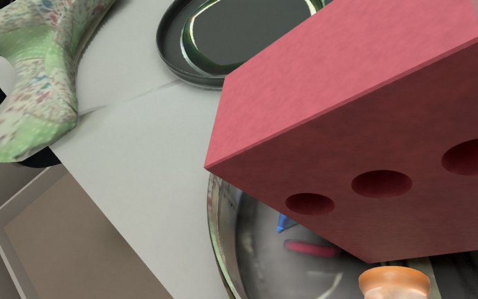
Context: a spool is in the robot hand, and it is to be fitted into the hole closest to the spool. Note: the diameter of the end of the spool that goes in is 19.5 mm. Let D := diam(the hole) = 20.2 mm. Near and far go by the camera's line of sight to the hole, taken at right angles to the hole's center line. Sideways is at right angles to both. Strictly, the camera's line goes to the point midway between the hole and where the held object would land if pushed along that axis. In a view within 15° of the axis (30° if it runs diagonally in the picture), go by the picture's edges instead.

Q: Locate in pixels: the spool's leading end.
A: [392, 278]
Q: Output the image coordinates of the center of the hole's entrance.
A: [380, 185]
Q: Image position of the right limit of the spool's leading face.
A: [429, 279]
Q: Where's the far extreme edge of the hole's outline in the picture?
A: [382, 198]
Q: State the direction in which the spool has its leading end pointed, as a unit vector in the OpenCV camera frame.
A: [0.15, -0.76, 0.64]
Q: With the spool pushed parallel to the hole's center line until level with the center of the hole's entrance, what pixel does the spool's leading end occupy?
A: [384, 182]
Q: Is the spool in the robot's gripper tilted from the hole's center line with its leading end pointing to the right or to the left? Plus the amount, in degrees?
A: 2° left
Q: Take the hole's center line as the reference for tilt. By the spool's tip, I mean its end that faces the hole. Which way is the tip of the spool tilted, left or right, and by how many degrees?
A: Left, 2 degrees
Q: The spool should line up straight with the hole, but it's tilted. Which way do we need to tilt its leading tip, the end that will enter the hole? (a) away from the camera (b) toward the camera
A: b
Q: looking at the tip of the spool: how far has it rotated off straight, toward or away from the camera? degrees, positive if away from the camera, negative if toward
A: +6°
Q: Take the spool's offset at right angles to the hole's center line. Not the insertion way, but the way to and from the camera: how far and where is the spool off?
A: 1.5 mm too close to the camera
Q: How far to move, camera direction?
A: 1.5 mm away from the camera.
